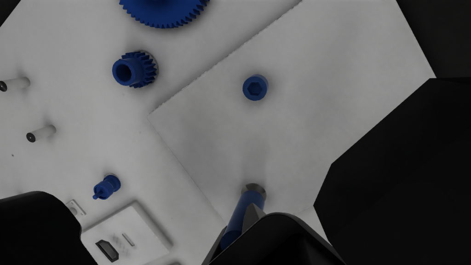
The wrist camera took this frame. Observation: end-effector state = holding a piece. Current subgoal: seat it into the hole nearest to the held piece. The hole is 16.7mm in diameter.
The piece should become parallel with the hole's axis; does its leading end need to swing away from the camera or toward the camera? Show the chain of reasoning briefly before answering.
Leading end at (252, 201)
30 mm back along its center line: (243, 225)
If it were straight, that would be at (242, 233)
The difference has a component of 7.9 px toward the camera
At about 1.49 px/mm, that's 7.9 / 1.49 = 5.3 mm
Its back end leans asin(5.3 / 30) = 10° that way, so its leading end points away from the camera
So: toward
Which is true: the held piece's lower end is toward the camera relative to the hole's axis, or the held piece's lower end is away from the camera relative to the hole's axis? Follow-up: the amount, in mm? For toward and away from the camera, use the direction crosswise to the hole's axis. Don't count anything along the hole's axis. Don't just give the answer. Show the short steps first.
Leading end at (252, 201), hole at (253, 194)
Gap along the axis ≈ 7.8 mm
Pushed straight in, it lands at (254, 195)
Its miss has a component of 0.3 px away from the camera
Scale that way ≈ 1.28 px/mm
Offset = 0.3 / 1.28 = 0.2 mm
So: 0.2 mm away
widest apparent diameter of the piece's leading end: 26 px
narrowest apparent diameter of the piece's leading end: 23 px
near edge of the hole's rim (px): (256, 184)
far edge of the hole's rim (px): (250, 204)
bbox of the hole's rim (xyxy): [241, 183, 266, 205]
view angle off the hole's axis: 34°
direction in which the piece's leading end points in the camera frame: [0.20, -0.17, 0.96]
